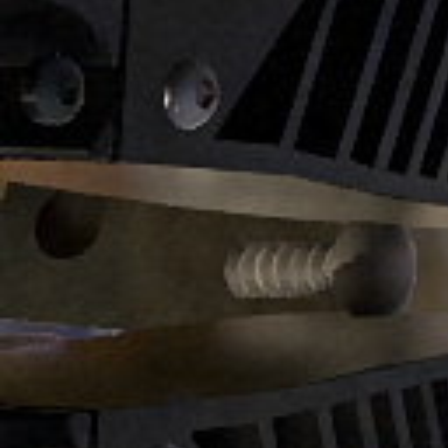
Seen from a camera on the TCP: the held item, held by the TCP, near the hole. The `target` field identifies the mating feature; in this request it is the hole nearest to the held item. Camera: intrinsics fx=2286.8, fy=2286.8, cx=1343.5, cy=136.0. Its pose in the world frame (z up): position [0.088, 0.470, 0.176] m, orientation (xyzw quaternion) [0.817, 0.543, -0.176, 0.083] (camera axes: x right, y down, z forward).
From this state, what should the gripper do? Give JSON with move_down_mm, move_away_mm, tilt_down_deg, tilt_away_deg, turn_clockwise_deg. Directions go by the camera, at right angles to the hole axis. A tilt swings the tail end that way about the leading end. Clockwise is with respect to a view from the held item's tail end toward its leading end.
{"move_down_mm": 0.1, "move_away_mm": 0.9, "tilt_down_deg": 15, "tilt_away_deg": -4, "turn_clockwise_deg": 0}
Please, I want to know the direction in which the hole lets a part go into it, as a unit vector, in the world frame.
[-0.57, -0.82, 0.00]
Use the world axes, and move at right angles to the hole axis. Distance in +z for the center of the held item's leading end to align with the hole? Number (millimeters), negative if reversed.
-0.8
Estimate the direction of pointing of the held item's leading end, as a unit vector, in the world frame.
[-0.36, -0.93, 0.12]
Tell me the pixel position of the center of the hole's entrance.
(69, 223)
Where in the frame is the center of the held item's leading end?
(225, 270)
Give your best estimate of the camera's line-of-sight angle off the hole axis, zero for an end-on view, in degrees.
40.1
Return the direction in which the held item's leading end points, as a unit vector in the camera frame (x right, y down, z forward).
[-0.97, 0.03, 0.26]
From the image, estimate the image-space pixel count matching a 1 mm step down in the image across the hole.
12.2
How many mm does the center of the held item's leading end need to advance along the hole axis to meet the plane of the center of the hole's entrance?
19.2 mm
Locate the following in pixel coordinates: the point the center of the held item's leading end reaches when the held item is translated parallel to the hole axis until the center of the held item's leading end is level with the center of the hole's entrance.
(61, 219)
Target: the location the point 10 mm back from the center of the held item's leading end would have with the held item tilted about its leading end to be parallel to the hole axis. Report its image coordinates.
(315, 298)
